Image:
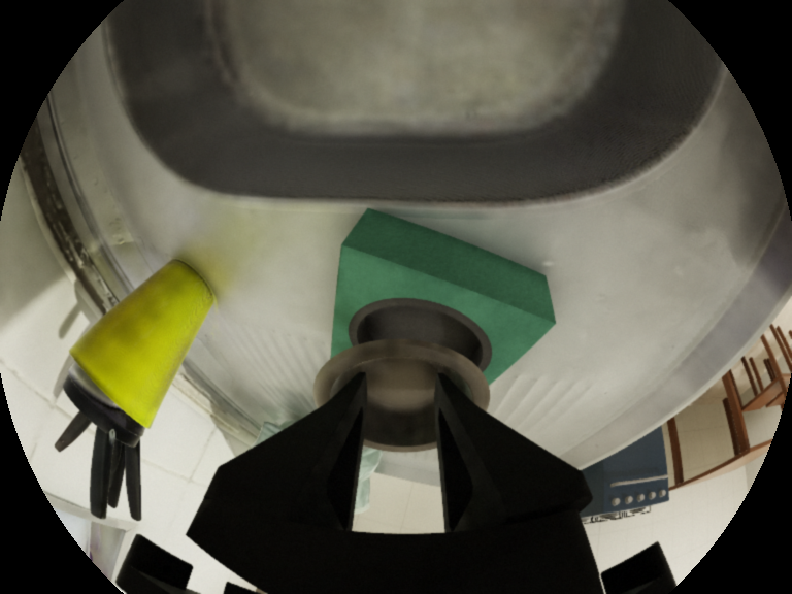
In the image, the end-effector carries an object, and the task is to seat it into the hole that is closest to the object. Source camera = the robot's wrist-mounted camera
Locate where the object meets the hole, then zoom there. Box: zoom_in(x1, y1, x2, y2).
zoom_in(300, 270, 550, 520)
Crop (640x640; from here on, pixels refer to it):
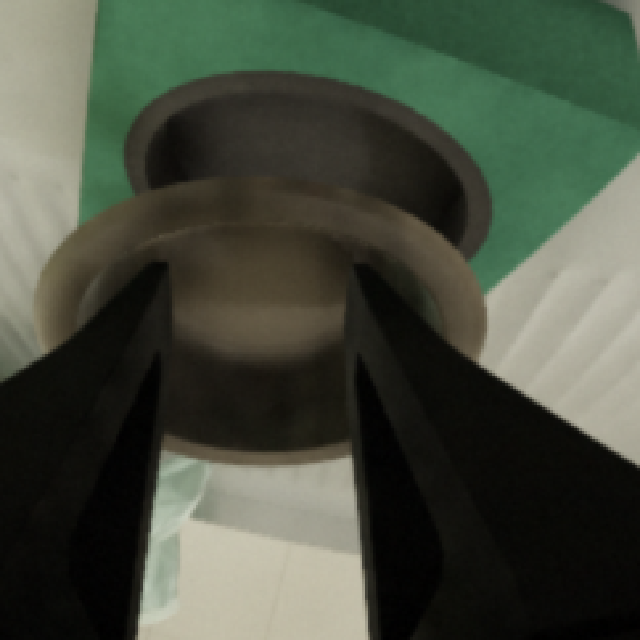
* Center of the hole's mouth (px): (302, 207)
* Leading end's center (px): (261, 278)
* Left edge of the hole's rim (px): (144, 166)
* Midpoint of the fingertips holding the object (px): (259, 291)
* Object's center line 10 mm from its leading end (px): (259, 322)
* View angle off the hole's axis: 56°
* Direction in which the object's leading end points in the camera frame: [0.05, -0.48, 0.88]
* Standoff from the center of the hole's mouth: 9.9 mm
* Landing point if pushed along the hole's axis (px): (274, 231)
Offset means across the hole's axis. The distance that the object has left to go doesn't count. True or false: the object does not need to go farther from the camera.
True
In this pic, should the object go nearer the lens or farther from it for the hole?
Nearer
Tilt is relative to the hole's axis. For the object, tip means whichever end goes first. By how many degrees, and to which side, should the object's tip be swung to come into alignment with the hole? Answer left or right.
9 degrees, right
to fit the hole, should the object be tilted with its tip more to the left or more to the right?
right
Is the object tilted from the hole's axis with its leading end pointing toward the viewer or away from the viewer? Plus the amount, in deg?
Away, 18°
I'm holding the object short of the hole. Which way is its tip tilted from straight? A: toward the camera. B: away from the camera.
B
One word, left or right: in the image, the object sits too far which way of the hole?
left
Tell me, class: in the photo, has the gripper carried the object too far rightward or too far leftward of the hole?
It has carried it too far leftward.
